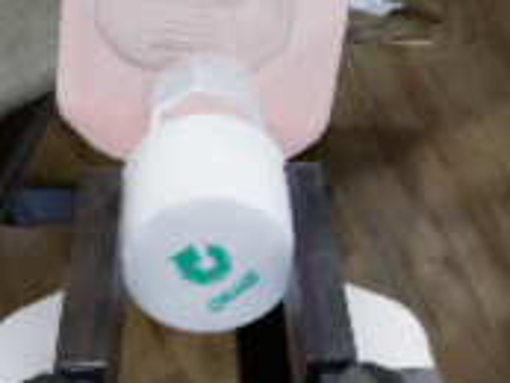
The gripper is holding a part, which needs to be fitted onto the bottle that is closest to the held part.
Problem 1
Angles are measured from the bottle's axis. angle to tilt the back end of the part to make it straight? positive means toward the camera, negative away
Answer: +8°

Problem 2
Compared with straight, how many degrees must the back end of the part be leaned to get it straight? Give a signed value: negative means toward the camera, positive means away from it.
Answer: -8°

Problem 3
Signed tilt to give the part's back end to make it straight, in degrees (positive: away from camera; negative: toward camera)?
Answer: -8°
